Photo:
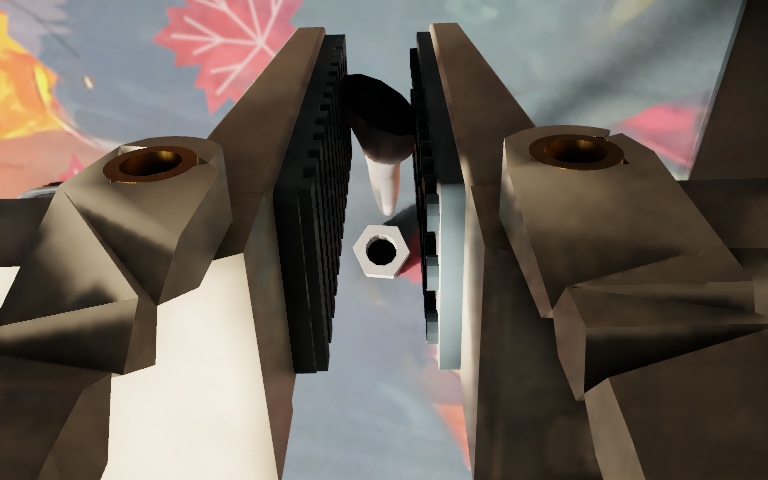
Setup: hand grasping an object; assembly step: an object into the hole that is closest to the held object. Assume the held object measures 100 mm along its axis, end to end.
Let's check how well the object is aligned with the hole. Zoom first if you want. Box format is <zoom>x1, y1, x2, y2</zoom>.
<zoom>300, 140, 460, 300</zoom>
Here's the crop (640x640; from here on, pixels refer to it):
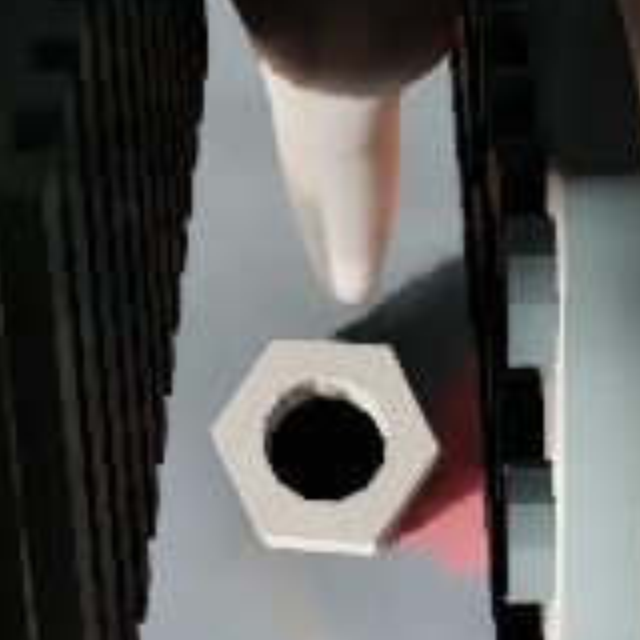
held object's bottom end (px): x=350, y=276
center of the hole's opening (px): x=325, y=439
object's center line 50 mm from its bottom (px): x=339, y=143
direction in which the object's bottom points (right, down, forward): [0.02, 0.09, 1.00]

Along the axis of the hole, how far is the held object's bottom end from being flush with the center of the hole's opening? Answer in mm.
Can't tell exactly when looking along the axis: roughly 10 to 31 mm. A look from the side would help.
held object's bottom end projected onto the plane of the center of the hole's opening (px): x=350, y=309

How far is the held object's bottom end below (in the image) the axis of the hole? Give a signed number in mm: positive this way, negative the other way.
-9.7

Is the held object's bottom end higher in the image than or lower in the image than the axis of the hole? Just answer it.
higher

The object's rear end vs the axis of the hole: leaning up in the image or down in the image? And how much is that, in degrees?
0°
